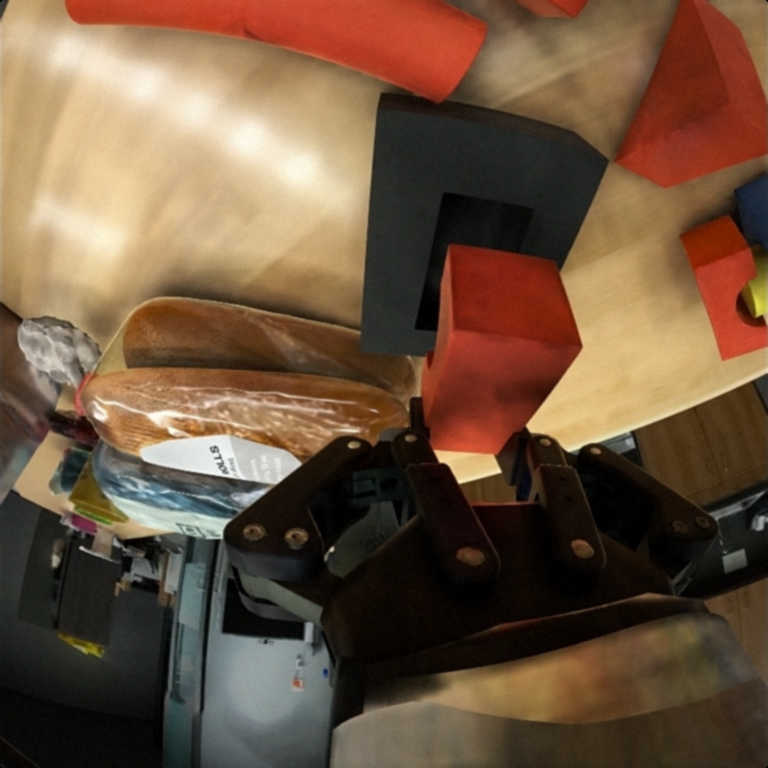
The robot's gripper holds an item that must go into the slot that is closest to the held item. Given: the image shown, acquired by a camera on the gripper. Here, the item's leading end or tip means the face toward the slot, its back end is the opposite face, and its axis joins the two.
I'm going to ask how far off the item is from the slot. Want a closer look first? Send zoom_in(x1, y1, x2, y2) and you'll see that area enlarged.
zoom_in(340, 110, 660, 430)
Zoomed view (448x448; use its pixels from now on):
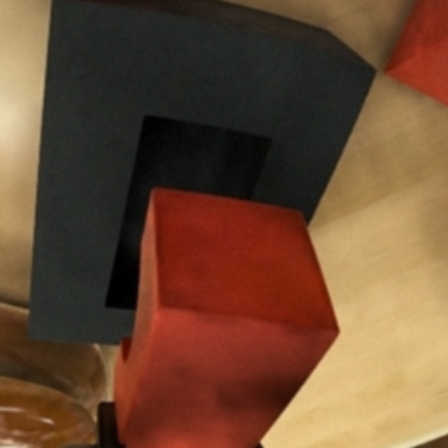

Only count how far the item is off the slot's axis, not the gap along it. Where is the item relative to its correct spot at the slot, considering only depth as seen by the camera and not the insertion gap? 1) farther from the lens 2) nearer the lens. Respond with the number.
1

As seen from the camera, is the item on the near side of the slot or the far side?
far

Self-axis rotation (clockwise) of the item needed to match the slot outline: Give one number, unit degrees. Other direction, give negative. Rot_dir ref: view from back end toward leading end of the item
2.6

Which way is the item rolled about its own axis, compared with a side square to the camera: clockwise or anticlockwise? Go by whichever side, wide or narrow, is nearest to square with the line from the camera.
clockwise

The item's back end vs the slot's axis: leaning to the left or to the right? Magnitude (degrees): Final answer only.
4.0 degrees left

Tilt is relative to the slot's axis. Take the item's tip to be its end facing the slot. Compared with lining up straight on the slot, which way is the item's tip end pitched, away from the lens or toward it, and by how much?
Toward the lens, 1.5°
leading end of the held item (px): (194, 302)
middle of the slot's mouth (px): (180, 230)
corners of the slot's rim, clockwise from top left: (144, 114), (273, 138), (203, 317), (104, 307)
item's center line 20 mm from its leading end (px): (199, 360)
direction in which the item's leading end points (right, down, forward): [0.09, -0.84, 0.54]
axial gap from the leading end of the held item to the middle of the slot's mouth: 28.5 mm
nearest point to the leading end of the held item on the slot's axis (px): (193, 294)
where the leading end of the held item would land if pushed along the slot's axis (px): (181, 238)
